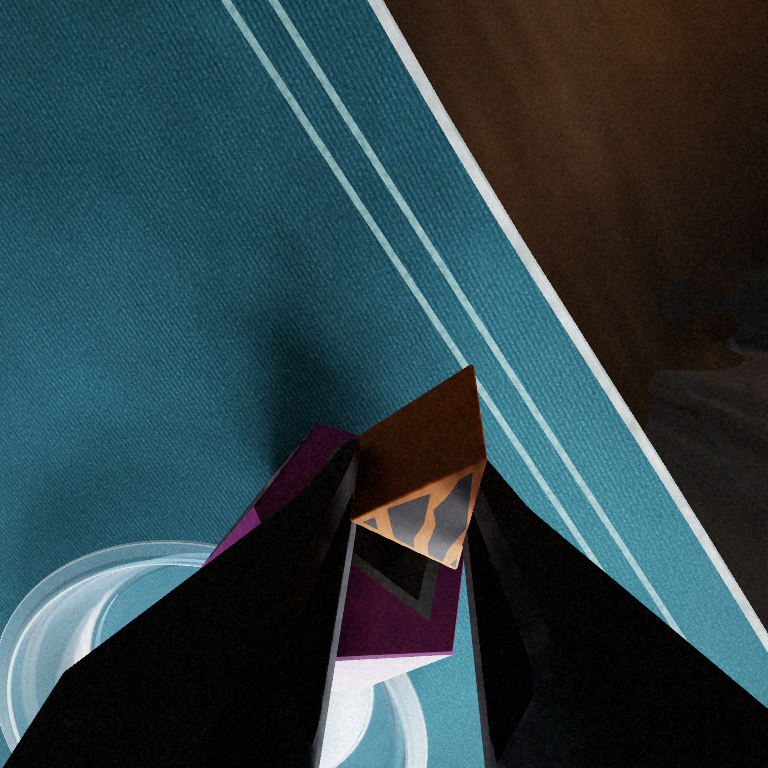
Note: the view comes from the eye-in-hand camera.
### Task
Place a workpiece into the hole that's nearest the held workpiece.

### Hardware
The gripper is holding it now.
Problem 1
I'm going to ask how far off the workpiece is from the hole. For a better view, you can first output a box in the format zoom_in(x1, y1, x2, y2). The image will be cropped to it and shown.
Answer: zoom_in(200, 300, 540, 640)
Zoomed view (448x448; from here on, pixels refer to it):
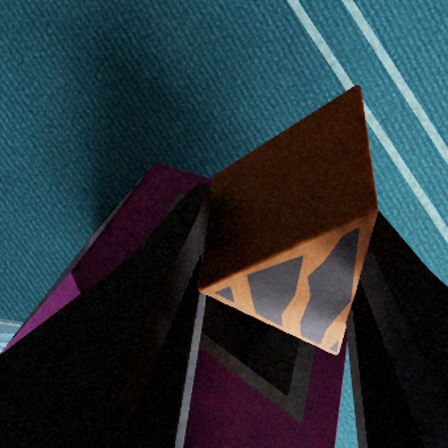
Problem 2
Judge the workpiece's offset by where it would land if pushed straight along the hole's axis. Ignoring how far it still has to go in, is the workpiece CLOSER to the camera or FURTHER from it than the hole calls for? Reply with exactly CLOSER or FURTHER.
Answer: CLOSER
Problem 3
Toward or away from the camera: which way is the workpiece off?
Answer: Toward the camera
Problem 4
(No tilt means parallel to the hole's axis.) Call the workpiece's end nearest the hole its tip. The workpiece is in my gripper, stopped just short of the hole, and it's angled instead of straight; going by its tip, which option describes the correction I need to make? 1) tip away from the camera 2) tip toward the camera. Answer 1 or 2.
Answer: 1
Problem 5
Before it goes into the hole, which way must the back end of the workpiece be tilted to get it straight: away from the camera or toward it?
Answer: The back end must be tilted 2° toward the camera.
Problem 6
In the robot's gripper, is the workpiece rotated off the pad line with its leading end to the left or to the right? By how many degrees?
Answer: 45° left
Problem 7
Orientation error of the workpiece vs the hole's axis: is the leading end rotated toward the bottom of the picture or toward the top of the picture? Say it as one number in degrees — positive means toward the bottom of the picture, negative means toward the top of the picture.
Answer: -10
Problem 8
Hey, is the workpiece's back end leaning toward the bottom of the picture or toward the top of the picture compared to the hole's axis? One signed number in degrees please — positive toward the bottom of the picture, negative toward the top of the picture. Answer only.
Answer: 10
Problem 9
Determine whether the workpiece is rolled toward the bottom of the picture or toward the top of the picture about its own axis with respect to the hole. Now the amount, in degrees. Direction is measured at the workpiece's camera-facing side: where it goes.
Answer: 20° down
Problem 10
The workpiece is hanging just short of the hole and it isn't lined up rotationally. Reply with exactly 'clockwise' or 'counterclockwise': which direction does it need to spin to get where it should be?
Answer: clockwise
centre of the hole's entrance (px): (235,296)
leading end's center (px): (273,265)
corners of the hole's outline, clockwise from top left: (190,210), (307,302), (287,397), (145,289)
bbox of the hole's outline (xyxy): [145, 210, 307, 397]
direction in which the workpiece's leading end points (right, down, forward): [-0.69, 0.48, 0.55]
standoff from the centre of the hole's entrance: 19.9 mm
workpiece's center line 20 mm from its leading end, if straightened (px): (331,221)
